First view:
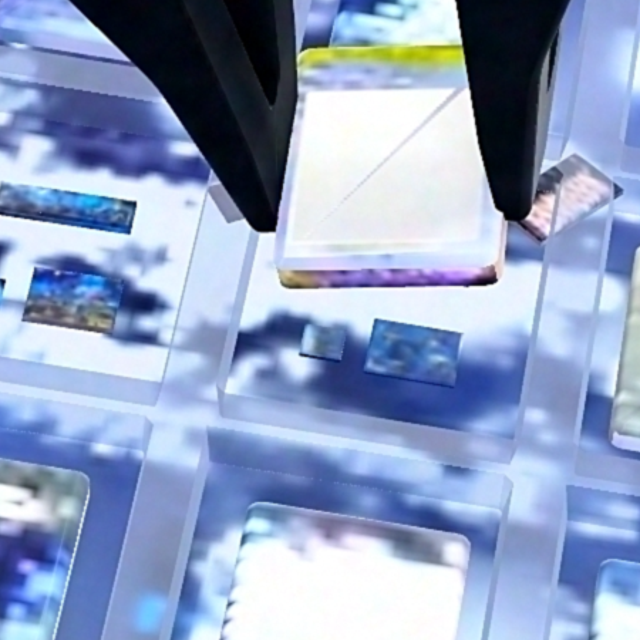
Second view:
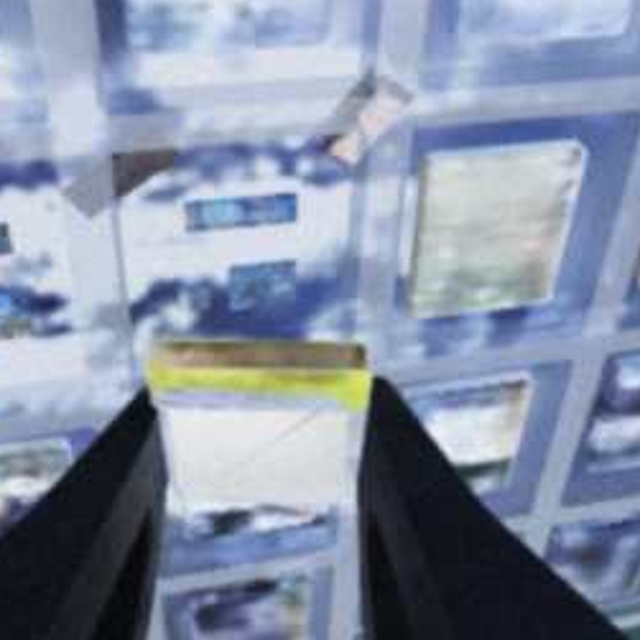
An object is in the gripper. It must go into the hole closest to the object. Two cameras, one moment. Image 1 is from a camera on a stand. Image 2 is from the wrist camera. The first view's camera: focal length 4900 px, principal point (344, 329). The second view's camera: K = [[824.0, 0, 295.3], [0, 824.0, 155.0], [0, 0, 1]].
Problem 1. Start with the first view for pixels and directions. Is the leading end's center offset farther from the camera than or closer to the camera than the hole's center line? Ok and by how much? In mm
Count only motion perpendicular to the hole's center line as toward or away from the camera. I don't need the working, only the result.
Closer, 4.9 mm
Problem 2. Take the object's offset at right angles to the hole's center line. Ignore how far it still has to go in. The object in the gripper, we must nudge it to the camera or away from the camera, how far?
Away from the camera, 4.9 mm.
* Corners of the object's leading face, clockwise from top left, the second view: (149, 335), (370, 337), (359, 471), (177, 468)
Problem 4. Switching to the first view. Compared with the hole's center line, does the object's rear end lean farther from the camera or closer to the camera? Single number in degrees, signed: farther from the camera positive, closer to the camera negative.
-9
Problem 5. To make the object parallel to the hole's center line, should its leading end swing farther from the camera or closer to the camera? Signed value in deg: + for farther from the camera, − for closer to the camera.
-9
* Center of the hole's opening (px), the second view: (243, 274)
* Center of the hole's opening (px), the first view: (393, 276)
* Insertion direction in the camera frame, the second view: [-0.20, -0.53, 0.83]
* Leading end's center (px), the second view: (264, 409)
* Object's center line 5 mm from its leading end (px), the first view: (395, 152)
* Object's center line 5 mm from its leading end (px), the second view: (262, 445)
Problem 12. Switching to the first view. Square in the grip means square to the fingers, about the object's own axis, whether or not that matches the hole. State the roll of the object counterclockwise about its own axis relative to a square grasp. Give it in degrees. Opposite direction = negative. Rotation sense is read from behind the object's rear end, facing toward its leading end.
3
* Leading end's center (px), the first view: (401, 178)
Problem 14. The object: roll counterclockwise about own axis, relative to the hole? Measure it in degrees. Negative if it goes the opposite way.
3
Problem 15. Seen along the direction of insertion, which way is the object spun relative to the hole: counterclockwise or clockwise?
It's spun counterclockwise.
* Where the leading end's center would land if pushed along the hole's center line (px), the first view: (385, 305)
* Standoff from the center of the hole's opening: 21.6 mm
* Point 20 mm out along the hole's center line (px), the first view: (409, 159)
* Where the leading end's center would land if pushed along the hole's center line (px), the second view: (241, 299)
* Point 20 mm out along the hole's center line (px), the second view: (265, 374)
